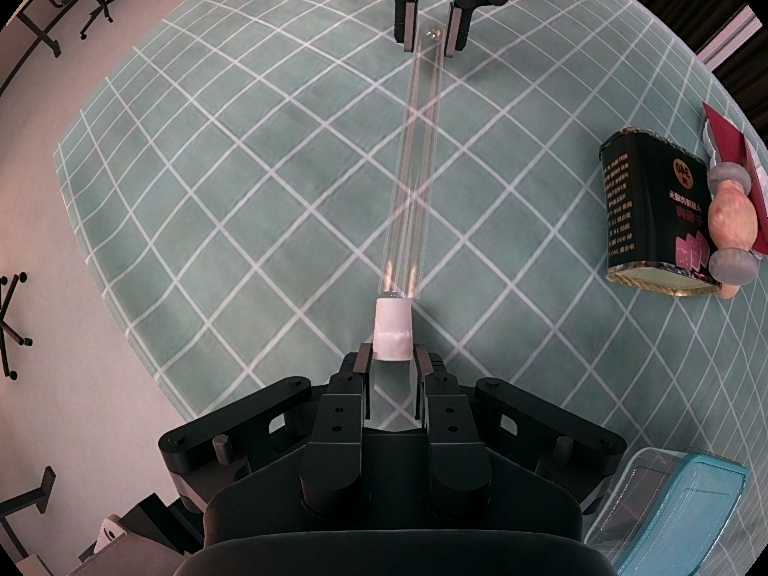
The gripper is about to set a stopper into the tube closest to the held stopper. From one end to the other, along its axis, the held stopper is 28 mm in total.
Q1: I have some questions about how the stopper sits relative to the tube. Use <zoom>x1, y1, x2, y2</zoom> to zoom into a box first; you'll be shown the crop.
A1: <zoom>330, 290, 430, 390</zoom>
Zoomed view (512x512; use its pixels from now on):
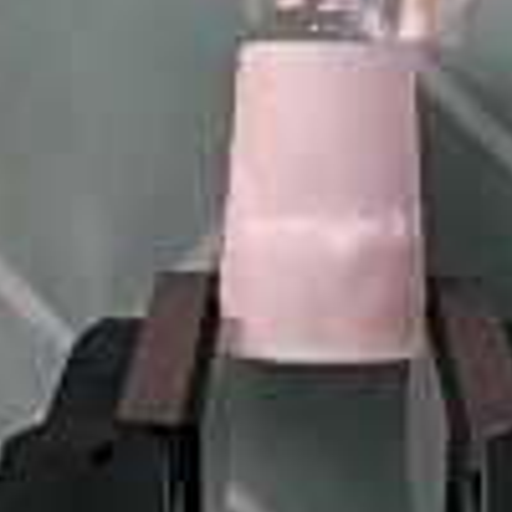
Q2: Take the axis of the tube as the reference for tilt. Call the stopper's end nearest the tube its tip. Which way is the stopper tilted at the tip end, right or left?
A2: Left
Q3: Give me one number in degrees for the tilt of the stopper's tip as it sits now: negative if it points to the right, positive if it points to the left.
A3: +7°
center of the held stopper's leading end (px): (326, 45)
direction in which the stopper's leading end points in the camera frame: [0.02, -1.00, 0.09]
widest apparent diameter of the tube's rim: 197 px
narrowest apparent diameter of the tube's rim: 17 px
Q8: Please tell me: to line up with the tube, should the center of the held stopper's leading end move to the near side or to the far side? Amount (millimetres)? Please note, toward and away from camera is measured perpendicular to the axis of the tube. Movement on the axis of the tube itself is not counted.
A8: Unclear from this view: somewhere between 9.0 mm to the near side and 14.0 mm to the far side. A closer look or another angle would help.
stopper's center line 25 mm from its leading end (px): (322, 317)
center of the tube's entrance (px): (350, 28)
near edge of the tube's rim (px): (352, 19)
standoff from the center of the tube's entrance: 1.8 mm
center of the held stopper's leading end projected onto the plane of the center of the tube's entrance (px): (329, 26)
